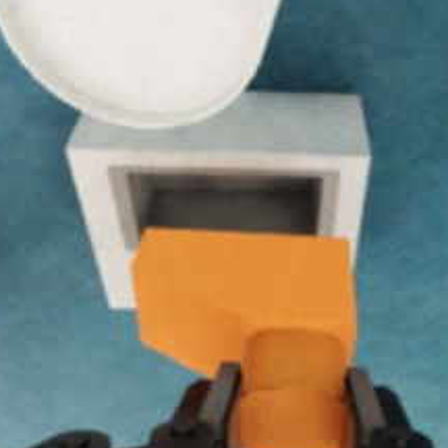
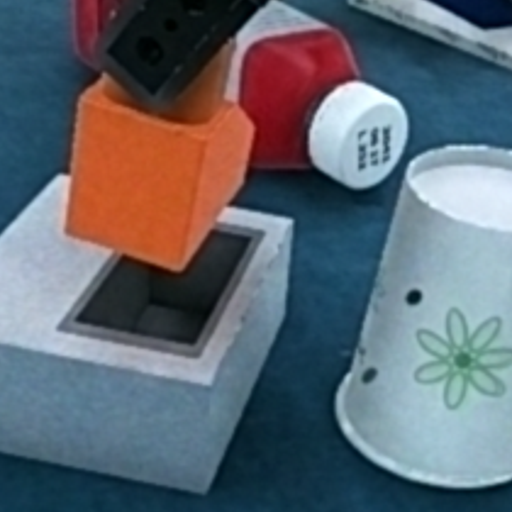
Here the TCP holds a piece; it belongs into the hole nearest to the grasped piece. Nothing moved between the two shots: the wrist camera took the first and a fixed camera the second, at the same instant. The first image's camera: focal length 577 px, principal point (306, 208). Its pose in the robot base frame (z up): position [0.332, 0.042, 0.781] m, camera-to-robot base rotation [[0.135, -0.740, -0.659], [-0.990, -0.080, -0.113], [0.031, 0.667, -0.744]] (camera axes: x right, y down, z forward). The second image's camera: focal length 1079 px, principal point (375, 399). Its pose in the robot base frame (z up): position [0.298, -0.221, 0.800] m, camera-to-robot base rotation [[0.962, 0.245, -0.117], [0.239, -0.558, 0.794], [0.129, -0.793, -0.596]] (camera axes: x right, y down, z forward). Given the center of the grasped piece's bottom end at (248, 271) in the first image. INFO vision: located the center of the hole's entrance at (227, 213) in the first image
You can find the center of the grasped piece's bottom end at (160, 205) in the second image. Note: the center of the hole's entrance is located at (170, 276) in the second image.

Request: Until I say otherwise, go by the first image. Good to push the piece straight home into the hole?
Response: No. Tilt the piece's back end 3.4° to the right and 7.6° further from the camera, pivoting on its leading end. Shift the piece 9 mm to the left. Then slide it straight in.
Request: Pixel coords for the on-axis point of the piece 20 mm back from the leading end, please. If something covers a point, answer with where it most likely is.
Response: (241, 315)
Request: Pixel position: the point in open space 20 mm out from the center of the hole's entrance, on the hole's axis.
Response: (223, 252)
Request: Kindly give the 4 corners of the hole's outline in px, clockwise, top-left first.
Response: (125, 172), (323, 176), (316, 248), (140, 245)
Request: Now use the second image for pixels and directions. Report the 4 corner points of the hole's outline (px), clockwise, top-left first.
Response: (149, 216), (253, 237), (194, 346), (72, 321)
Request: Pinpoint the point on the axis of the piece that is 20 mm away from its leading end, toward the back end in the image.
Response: (172, 141)
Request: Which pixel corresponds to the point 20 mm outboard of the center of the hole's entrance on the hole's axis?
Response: (171, 217)
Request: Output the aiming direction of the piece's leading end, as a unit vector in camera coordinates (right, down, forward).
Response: [-0.27, 0.78, 0.56]
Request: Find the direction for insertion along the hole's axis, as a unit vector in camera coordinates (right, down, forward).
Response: [-0.13, 0.79, 0.60]
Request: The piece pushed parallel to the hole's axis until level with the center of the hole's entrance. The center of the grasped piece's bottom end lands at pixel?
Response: (159, 289)
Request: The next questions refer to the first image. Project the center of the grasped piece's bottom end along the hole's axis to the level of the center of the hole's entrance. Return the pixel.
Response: (251, 214)
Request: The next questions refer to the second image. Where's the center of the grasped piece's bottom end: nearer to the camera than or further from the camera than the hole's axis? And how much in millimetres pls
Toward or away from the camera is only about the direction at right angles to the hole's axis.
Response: 8 mm nearer
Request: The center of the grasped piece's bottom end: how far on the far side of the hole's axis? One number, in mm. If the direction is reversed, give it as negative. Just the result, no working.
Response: -8
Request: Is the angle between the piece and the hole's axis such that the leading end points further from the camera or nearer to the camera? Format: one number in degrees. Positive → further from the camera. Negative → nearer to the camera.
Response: -0.2
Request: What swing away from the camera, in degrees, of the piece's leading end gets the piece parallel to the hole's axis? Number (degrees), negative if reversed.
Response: +0.2
